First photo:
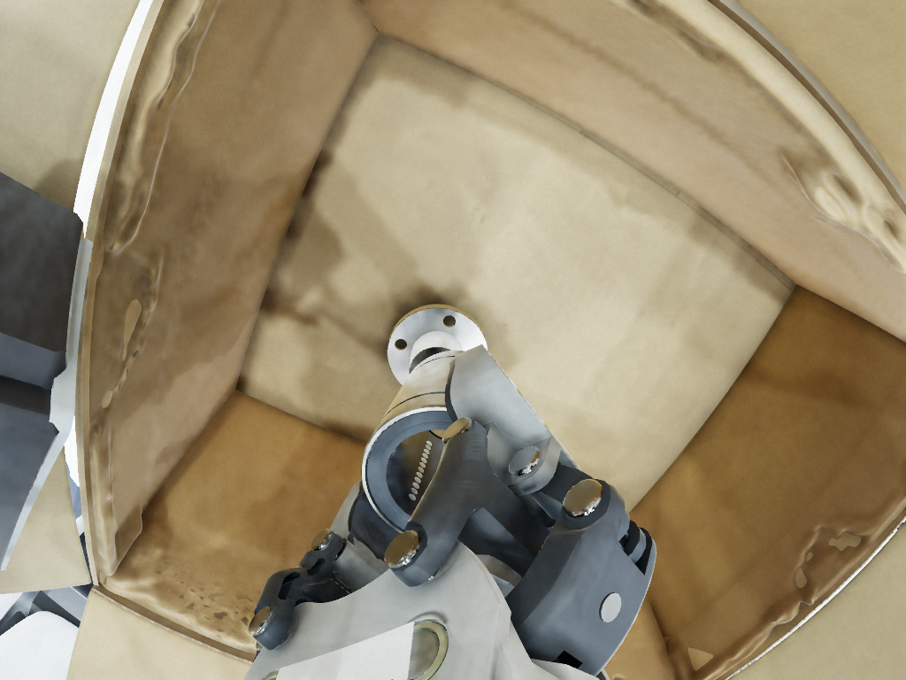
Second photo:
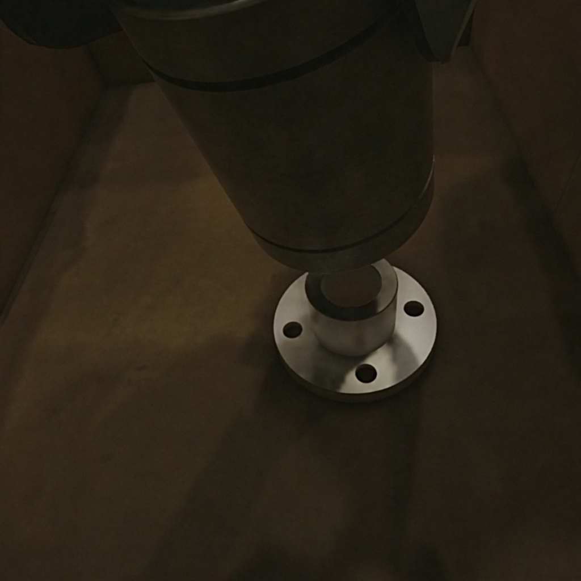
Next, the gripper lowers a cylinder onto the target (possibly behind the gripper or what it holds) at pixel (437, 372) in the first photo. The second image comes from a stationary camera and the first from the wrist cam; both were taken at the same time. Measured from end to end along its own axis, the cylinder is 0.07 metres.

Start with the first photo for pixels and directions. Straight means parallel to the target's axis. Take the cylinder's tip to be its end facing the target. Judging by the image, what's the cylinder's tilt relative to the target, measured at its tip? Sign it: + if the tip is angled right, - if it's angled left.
6°
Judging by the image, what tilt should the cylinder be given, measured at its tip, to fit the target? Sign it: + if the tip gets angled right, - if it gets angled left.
-6°
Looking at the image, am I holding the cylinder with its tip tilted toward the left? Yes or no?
No
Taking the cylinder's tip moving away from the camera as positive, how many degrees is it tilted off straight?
12°
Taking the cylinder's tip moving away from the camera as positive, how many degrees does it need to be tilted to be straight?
-12°
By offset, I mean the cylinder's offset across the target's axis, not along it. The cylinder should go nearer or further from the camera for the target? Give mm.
Nearer, 2.1 mm.
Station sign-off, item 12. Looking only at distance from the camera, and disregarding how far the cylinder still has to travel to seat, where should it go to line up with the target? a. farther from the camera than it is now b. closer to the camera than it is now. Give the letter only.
b
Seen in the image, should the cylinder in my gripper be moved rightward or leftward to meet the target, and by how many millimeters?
Leftward, 9.4 mm
